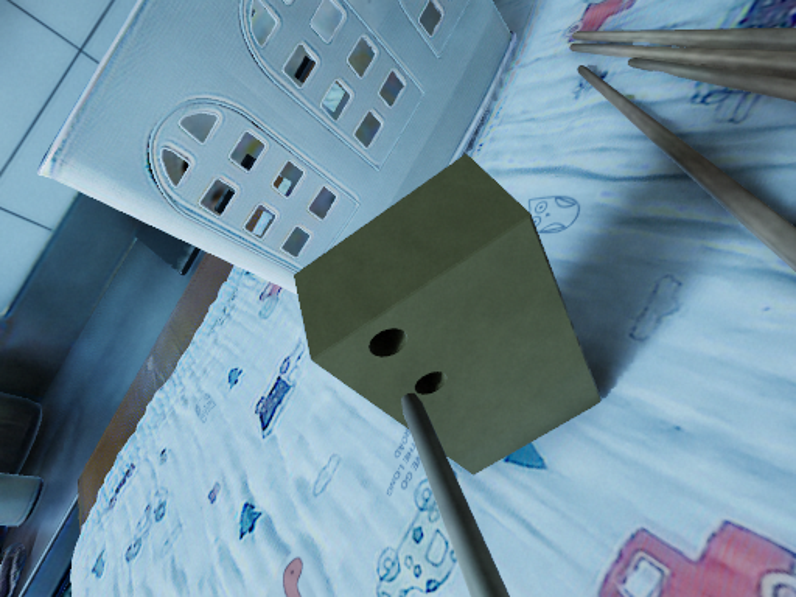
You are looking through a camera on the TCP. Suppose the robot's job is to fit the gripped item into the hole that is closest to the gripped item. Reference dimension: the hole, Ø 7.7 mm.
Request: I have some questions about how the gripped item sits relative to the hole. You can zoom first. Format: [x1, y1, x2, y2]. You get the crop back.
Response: [250, 200, 580, 530]
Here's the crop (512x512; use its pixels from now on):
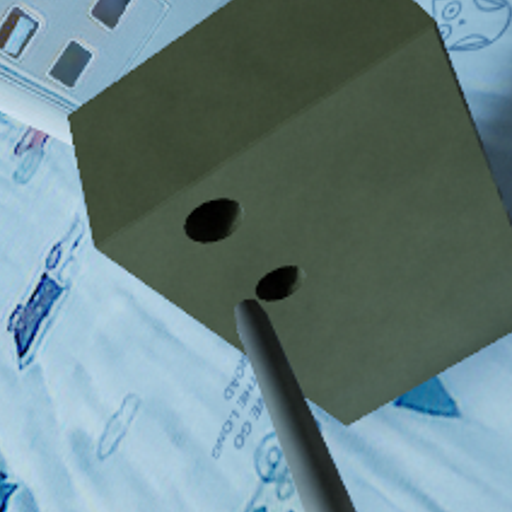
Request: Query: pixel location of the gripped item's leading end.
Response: (245, 305)
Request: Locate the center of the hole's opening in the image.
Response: (214, 221)
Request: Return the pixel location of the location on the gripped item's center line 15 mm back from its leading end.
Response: (299, 438)
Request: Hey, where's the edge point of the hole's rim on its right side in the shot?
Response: (243, 209)
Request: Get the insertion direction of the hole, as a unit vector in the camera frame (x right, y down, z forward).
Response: [-0.30, -0.64, 0.71]
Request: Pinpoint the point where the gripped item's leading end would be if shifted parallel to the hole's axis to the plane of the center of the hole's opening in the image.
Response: (214, 226)
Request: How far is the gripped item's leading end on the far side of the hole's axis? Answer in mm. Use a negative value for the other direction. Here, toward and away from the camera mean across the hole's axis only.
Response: +1
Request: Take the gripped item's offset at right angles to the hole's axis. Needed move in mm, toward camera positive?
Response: 1 mm
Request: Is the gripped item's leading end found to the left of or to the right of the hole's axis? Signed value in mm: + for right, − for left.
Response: 0
